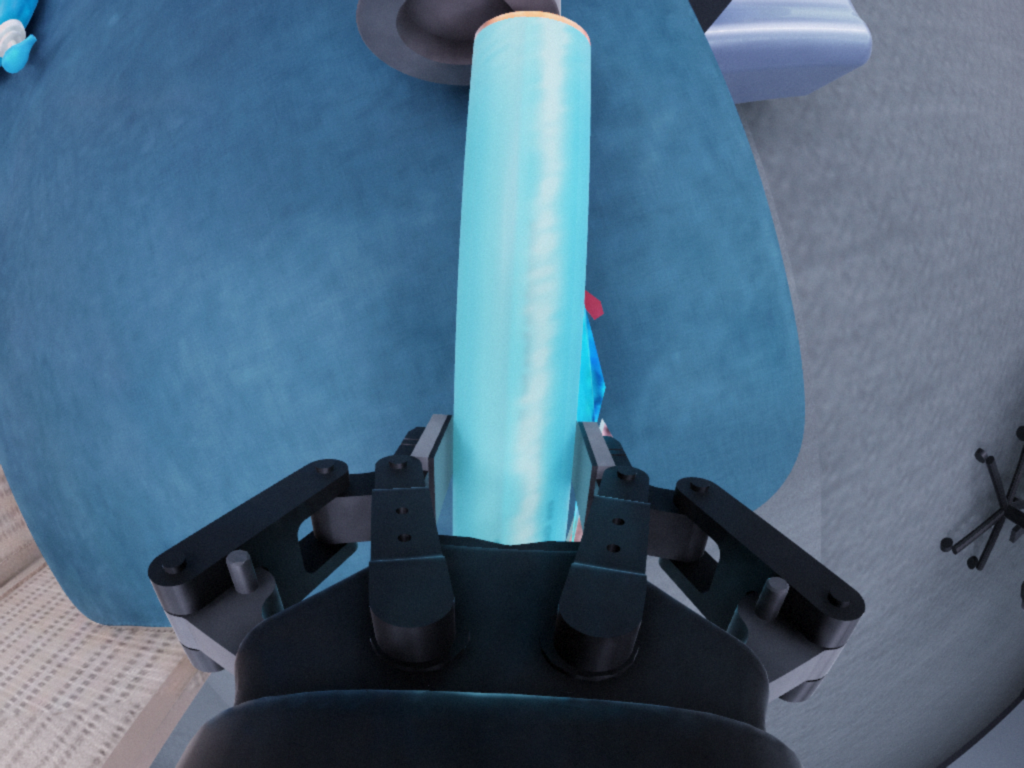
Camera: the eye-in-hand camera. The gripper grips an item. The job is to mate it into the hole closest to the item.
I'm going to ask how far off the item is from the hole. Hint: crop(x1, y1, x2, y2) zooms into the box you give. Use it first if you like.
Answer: crop(290, 0, 820, 530)
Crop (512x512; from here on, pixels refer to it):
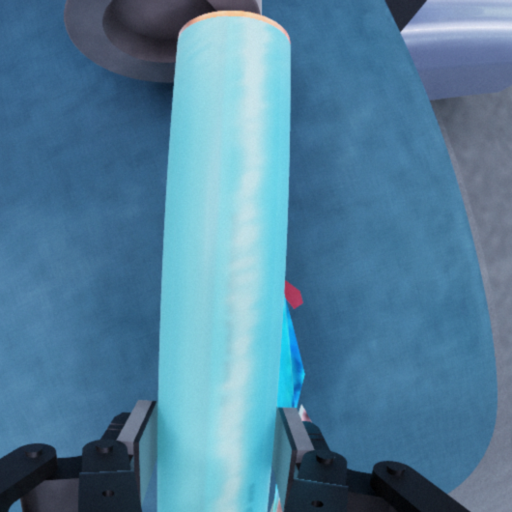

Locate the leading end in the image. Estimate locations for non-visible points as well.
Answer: (234, 40)

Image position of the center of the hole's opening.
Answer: (161, 26)

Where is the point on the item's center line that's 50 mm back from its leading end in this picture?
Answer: (228, 157)

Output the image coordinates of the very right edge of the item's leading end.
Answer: (288, 47)

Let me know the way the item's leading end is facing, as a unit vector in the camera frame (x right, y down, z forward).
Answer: [0.05, -0.98, -0.17]

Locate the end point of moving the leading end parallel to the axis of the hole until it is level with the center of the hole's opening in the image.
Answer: (234, 28)

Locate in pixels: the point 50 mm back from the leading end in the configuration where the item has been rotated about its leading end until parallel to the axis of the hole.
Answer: (228, 145)

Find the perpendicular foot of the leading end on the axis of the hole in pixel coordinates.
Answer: (159, 38)

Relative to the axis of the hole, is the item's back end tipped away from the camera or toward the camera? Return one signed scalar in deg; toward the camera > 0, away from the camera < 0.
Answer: -11

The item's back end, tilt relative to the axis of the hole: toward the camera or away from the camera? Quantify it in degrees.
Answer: Away, 11 degrees

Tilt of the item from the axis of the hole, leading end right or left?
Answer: Left

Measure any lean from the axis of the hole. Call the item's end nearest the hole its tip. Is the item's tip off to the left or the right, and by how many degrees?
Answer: The left, 2°
